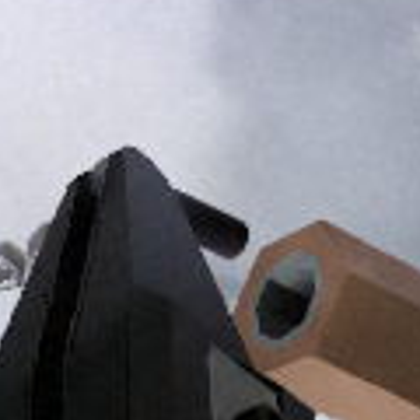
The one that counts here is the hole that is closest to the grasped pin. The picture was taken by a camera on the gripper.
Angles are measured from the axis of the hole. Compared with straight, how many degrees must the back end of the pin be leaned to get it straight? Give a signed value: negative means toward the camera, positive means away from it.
+4°

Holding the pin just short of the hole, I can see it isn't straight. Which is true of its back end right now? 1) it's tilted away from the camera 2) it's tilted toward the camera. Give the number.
2

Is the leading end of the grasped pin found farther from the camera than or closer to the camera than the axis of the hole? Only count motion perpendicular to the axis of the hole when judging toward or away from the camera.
Farther

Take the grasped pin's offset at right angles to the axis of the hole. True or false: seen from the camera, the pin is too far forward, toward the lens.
False

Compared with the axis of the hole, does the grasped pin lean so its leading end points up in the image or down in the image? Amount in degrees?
Up, 1°

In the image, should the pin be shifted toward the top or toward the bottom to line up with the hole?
Toward the bottom

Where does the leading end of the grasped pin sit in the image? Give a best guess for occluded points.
(236, 241)

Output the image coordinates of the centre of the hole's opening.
(285, 299)

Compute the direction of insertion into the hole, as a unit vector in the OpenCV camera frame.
[0.82, 0.38, 0.43]

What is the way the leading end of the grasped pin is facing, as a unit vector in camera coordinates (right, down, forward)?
[0.80, 0.35, 0.50]

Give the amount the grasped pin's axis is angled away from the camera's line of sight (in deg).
52°

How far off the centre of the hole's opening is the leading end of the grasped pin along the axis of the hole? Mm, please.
7 mm

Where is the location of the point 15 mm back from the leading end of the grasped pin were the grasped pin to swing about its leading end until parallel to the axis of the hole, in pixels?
(130, 187)

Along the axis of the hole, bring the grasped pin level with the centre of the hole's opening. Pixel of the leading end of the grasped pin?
(283, 264)

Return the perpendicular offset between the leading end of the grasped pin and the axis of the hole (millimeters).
5 mm
